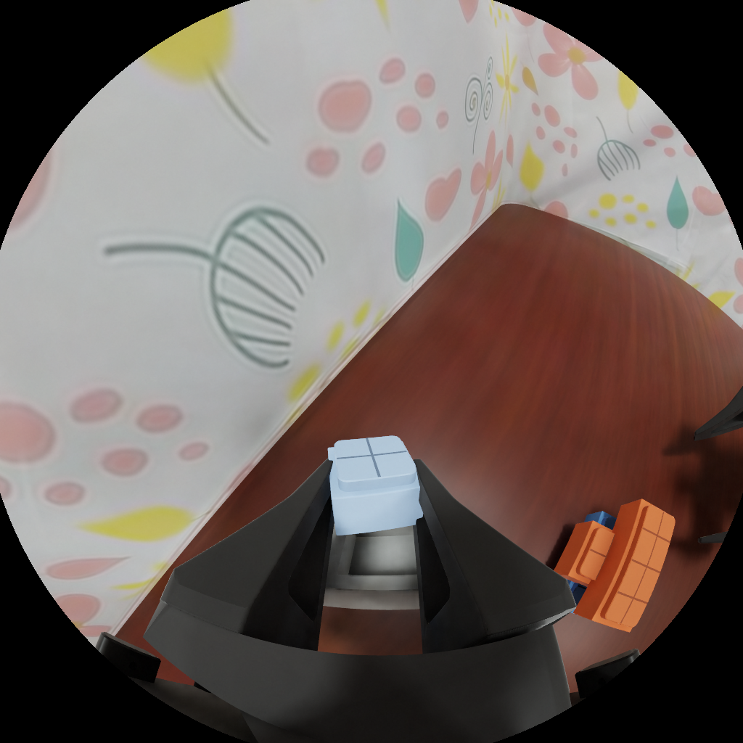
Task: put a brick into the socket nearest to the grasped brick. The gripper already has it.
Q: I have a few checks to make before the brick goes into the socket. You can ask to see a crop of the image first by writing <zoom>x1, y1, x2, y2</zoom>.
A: <zoom>280, 390, 510, 620</zoom>
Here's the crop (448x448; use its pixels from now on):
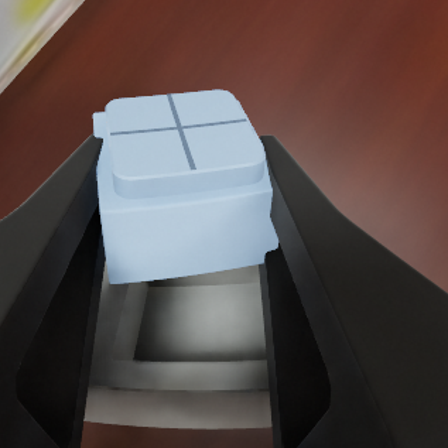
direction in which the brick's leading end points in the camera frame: [0.01, 0.96, 0.28]
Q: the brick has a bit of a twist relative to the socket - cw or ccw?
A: ccw
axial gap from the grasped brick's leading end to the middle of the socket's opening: 20.7 mm
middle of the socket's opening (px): [195, 302]
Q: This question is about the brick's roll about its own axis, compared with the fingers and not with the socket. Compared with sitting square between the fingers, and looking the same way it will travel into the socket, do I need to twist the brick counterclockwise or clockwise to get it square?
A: clockwise
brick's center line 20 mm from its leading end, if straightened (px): [161, 146]
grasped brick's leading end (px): [180, 220]
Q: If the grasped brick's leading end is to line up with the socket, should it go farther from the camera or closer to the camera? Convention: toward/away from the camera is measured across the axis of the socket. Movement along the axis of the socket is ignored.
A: closer
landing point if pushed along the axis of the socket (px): [195, 279]
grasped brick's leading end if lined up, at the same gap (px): [178, 243]
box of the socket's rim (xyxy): [110, 246, 269, 359]
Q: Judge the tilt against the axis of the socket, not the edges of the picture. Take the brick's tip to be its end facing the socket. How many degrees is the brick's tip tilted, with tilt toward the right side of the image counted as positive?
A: -10°
